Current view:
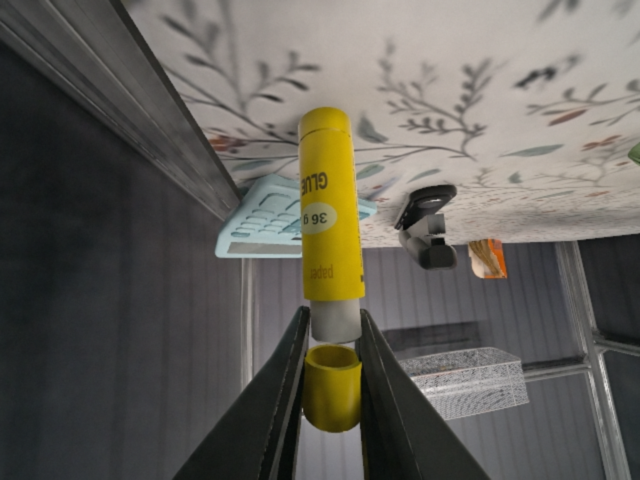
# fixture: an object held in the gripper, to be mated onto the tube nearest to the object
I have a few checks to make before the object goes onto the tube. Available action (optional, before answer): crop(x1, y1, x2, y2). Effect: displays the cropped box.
crop(270, 270, 430, 430)
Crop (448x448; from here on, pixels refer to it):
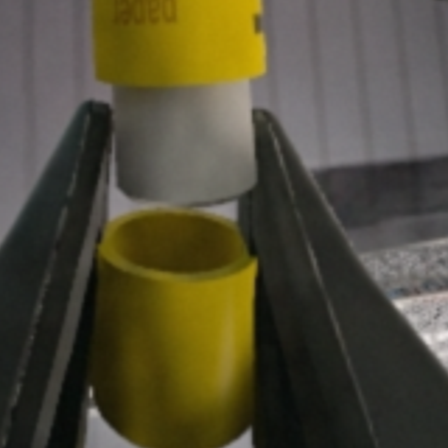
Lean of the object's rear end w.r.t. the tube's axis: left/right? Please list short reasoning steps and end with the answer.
Leading end at [176, 239]
20 mm back along its center line: [175, 376]
If it were straight, that would be at [184, 379]
The difference has a component of 9.1 px left
At about 6.48 px/mm, that's 9.1 / 6.48 = 1.4 mm
Its rear end leans asin(1.4 / 20) = 4° that way, so its leading end points right
Answer: left
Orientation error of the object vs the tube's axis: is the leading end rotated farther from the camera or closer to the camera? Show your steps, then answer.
Leading end at [176, 239]
20 mm back along its center line: [175, 376]
If it were straight, that would be at [184, 379]
The difference has a component of 2.8 px farther from the camera
At about 4.23 px/mm, that's 2.8 / 4.23 = 0.7 mm
Its rear end leans asin(0.7 / 20) = 2° that way, so its leading end points closer to the camera
Answer: closer
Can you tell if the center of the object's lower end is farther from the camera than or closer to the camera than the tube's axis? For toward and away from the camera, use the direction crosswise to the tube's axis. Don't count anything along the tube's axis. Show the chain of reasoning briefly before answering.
Leading end at [176, 239], tube at [186, 186]
Gap along the axis ≈ 11.8 mm
Pushed straight on, it lands at [172, 161]
Its miss has a component of 24.8 px farther from the camera
Scale that way ≈ 1.97 px/mm
Offset = 24.8 / 1.97 = 12.6 mm
Answer: farther
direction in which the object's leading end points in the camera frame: [0.02, -0.99, 0.11]
